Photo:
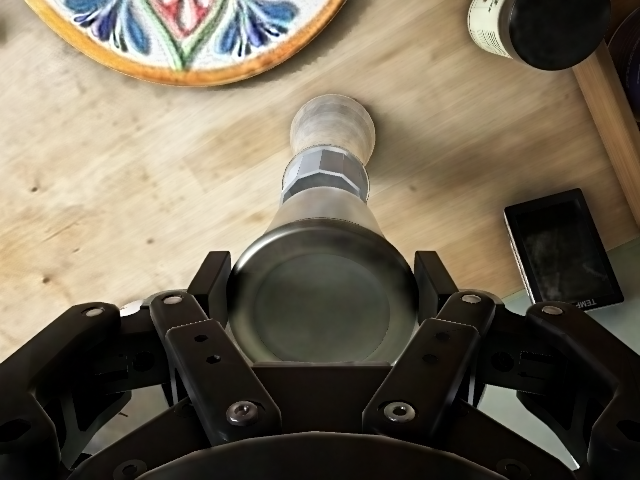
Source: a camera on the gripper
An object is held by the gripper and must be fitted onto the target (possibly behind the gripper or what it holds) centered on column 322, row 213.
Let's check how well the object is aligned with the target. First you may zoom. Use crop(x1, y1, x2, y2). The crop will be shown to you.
crop(180, 70, 450, 340)
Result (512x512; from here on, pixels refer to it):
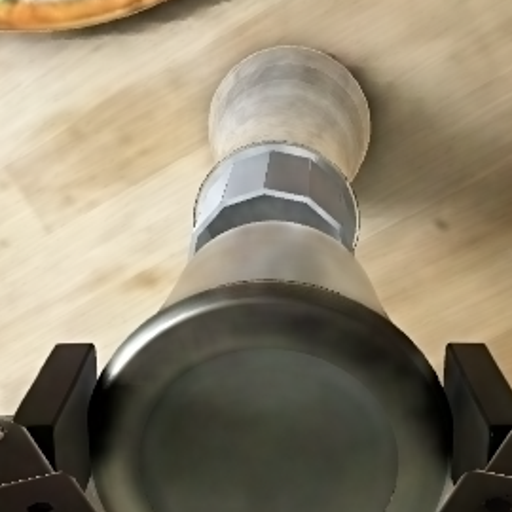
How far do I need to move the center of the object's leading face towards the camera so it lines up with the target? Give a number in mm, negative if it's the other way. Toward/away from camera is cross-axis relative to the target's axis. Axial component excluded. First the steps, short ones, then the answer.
Leading end at (274, 319), target at (270, 271)
Gap along the axis ≈ 21.3 mm
Pushed straight on, it lands at (277, 286)
Its miss has a component of 14.0 px away from the camera
Scale that way ≈ 3.75 px/mm
Offset = 14.0 / 3.75 = 3.7 mm
Answer: 3.7
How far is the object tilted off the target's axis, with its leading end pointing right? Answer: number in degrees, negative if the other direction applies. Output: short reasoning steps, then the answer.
Leading end at (274, 319)
50 mm back along its center line: (269, 428)
If it were straight, that would be at (262, 424)
The difference has a component of 7.1 px right
At about 5.42 px/mm, that's 7.1 / 5.42 = 1.3 mm
Its rear end leans asin(1.3 / 50) = 1° that way, so its leading end points left
Answer: -1
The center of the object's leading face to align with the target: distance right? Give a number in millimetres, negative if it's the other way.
-2.3
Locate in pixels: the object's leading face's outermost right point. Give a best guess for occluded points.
(377, 330)
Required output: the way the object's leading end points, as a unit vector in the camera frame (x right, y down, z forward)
[0.02, -0.40, 0.91]
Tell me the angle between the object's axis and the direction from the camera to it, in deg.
24 degrees
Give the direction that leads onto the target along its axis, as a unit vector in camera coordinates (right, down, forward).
[0.05, -0.39, 0.92]
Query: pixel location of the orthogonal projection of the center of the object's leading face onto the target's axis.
(265, 303)
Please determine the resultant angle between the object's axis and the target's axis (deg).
2 degrees
